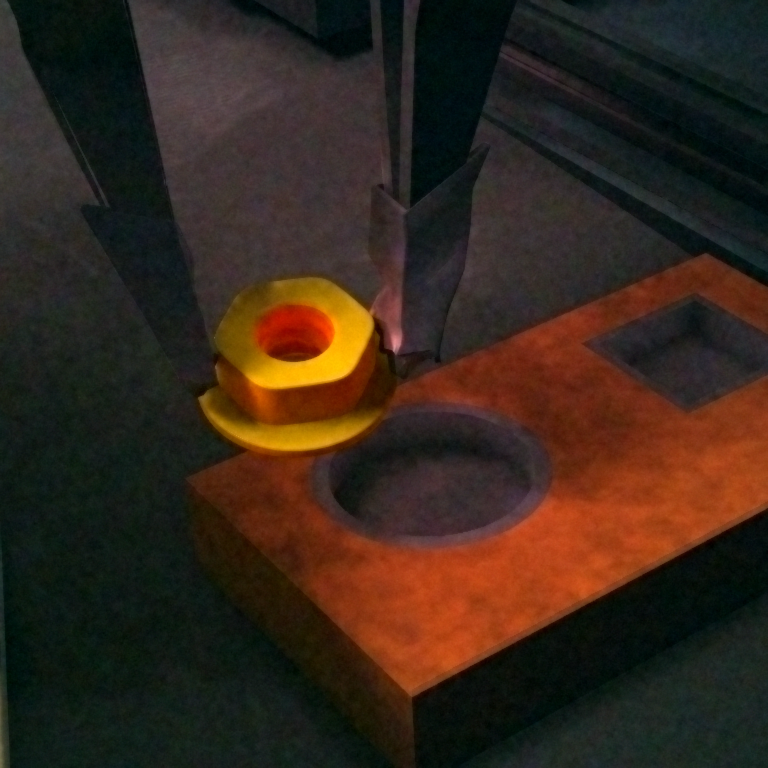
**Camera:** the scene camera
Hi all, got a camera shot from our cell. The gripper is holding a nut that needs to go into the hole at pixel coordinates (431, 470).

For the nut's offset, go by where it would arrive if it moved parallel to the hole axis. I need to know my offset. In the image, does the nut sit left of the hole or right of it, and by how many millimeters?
Left of it, 23 mm
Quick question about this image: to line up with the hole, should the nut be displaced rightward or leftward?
It should be displaced rightward.
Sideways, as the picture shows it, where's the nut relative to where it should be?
Too far left
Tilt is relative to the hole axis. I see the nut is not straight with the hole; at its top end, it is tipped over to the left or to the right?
It is tipped to the right.
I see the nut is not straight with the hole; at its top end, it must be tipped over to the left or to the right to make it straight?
It must be tipped to the left.
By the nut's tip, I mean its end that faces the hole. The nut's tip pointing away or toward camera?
away
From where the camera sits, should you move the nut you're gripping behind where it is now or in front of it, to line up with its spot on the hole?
Behind
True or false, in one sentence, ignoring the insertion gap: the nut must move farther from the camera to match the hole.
True, it must move farther from the camera.
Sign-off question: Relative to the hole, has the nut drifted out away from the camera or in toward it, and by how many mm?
In toward the camera, 8 mm
